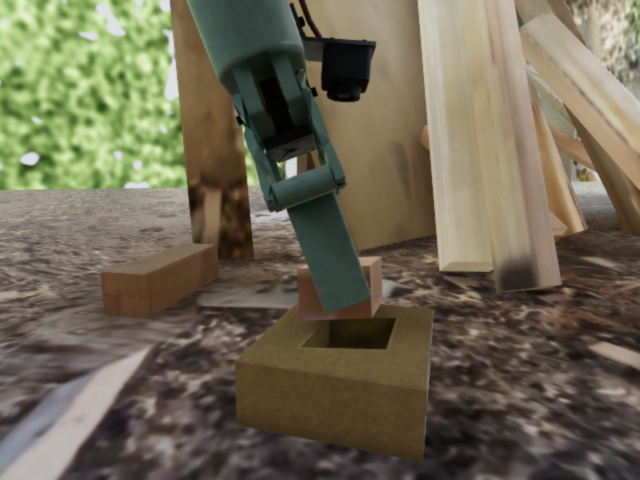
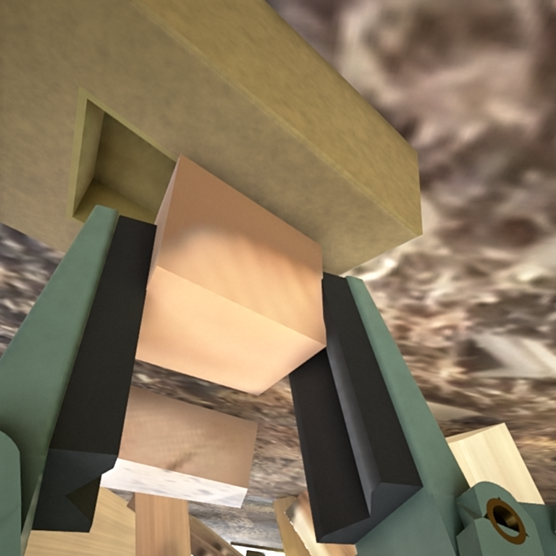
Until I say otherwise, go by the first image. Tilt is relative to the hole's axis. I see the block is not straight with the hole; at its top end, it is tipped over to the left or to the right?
It is tipped to the left.

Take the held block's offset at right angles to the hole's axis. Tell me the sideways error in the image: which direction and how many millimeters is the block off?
Left, 4.5 mm

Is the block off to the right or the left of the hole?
It's off to the left.

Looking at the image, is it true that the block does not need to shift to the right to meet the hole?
No

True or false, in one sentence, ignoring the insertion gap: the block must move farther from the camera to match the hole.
False, it must not move farther from the camera.

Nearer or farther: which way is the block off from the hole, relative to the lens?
Farther

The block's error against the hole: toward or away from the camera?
Away

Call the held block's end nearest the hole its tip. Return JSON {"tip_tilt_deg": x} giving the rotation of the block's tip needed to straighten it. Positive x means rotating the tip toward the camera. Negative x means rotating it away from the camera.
{"tip_tilt_deg": -6}

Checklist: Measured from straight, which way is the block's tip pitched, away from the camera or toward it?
The tip is pitched 6° toward the camera.
